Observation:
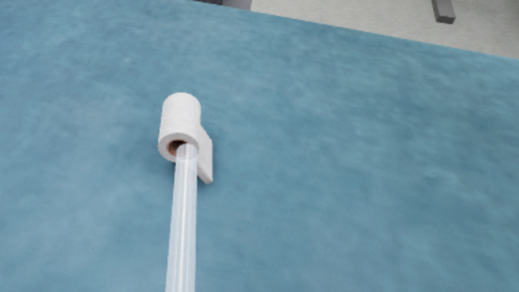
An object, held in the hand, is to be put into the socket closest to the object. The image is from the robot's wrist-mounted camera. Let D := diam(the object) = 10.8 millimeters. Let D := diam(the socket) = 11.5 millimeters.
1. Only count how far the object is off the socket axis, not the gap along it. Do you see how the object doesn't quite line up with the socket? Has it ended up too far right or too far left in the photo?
It's ended up too far right.

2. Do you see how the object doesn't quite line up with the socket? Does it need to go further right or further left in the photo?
It needs to go further left.

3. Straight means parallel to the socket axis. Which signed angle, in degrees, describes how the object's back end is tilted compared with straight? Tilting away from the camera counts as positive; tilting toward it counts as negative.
-6°

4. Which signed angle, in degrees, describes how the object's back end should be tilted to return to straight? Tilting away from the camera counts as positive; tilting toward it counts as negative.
+6°
